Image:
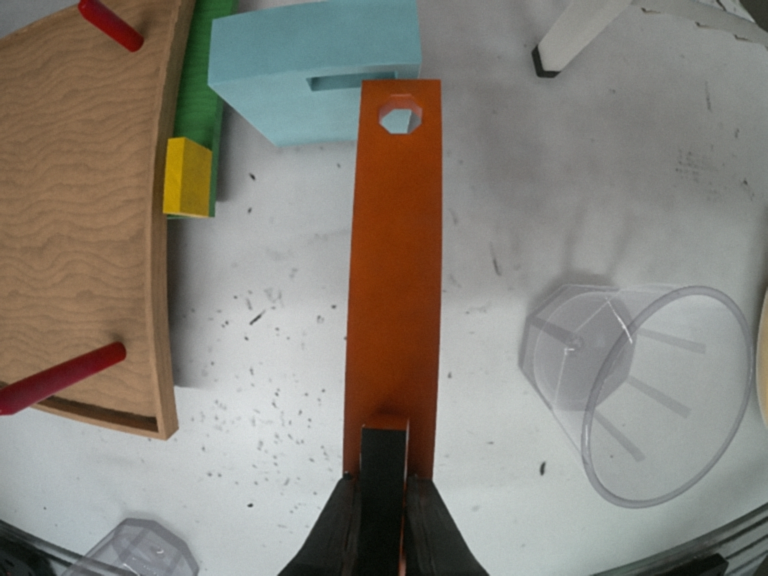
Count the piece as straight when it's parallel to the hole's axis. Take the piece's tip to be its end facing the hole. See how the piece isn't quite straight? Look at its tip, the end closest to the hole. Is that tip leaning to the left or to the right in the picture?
Right
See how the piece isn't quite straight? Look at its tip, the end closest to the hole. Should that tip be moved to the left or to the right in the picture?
Left
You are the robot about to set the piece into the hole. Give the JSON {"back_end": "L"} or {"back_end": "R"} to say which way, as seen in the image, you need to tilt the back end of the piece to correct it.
{"back_end": "R"}
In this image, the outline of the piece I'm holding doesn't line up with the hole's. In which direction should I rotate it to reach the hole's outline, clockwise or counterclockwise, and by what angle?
Clockwise, 5°.
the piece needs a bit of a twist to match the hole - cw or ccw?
cw
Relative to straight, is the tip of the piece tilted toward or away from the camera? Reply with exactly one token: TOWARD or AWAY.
AWAY
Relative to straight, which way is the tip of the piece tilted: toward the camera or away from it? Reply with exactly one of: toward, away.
away
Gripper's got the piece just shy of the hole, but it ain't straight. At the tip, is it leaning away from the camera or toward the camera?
Away
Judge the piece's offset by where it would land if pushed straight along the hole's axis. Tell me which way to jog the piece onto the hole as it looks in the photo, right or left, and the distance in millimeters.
Left, 15 millimeters
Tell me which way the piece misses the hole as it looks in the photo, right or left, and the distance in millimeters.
Right, 15 millimeters
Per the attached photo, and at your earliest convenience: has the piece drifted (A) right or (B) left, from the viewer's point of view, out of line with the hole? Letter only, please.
A
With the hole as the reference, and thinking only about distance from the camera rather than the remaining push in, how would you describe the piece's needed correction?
Closer to the camera
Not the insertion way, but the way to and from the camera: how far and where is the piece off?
2 mm too far from the camera
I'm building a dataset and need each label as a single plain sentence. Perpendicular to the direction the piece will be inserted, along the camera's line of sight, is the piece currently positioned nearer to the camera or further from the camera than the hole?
It is positioned further from the camera.
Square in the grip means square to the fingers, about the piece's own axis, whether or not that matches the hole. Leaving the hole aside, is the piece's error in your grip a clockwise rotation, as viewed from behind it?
No
